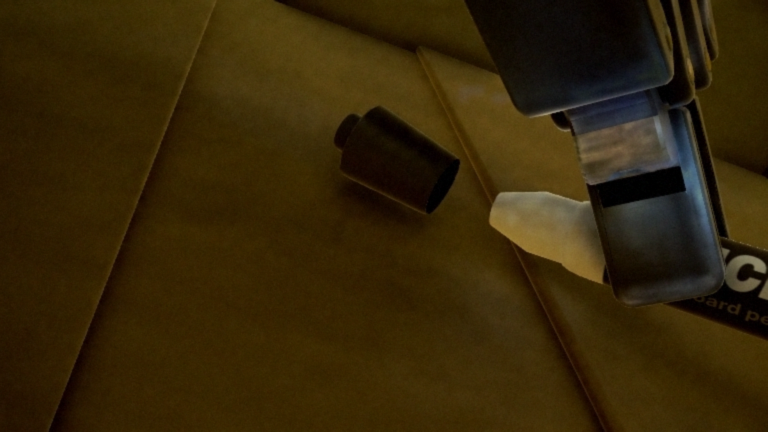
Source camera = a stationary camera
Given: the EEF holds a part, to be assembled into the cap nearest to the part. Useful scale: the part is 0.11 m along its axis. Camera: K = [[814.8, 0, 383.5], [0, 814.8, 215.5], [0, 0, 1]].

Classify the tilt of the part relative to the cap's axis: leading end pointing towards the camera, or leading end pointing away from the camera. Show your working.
If it were straight, the part would be seen about 81° from end-on
It's seen about 74° from end-on
Its tail end leans 81 - 74 = 7° towards the camera, so its leading end points away from the camera
Final answer: Away
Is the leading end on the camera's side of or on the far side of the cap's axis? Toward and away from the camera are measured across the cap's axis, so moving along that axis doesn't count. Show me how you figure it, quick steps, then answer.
Leading end at x=496, y=208, cap at x=441, y=186
Gap along the axis ≈ 12.7 mm
Pushed straight in, it lands at x=450, y=182
Its miss has a component of 5.4 px away from the camera
Scale that way ≈ 0.97 px/mm
Offset = 5.4 / 0.97 = 5.6 mm
Final answer: Far side
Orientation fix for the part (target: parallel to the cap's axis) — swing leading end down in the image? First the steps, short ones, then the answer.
Leading end at x=496, y=208
50 mm back along its center line: x=716, y=279
If it were straight, that would be at x=694, y=323
The difference has a component of 47.8 px up in the image
At about 4.72 px/mm, that's 47.8 / 4.72 = 10.1 mm
Its tail end leans asin(10.1 / 50) = 12° that way, so its leading end points down in the image
Final answer: No
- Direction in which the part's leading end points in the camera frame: [-0.87, -0.30, 0.40]
